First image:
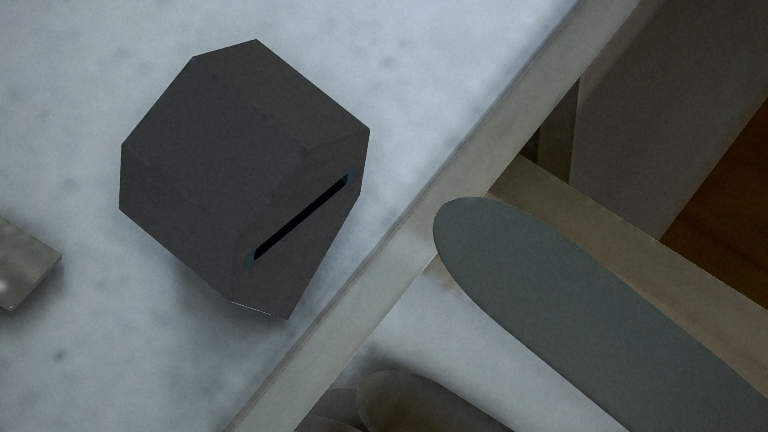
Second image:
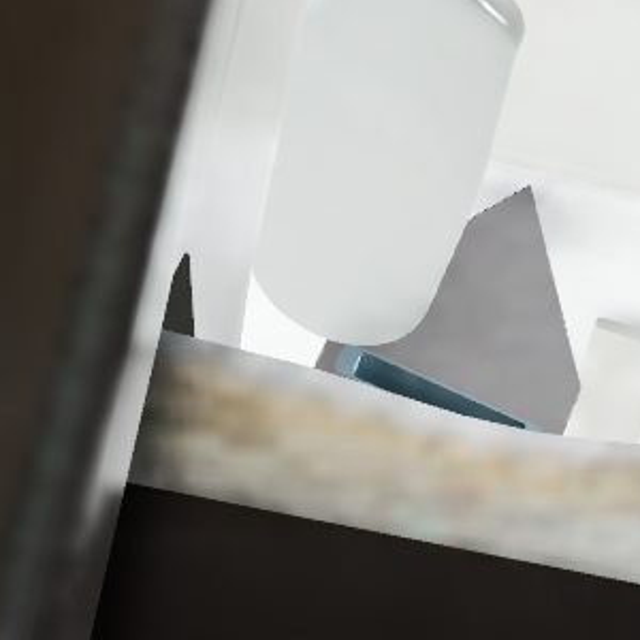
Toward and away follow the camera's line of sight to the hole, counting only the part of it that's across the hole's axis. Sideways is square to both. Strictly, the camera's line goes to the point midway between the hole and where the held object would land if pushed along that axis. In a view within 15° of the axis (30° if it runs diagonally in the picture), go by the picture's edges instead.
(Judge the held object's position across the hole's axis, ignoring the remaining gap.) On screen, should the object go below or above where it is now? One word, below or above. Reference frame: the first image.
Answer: below
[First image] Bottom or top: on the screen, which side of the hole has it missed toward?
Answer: top
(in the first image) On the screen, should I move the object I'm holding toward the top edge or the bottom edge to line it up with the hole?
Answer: bottom
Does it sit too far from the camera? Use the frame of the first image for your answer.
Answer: Yes.
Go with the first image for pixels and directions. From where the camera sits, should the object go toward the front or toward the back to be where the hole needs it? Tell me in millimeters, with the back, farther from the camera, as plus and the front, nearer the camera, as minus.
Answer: -5 mm
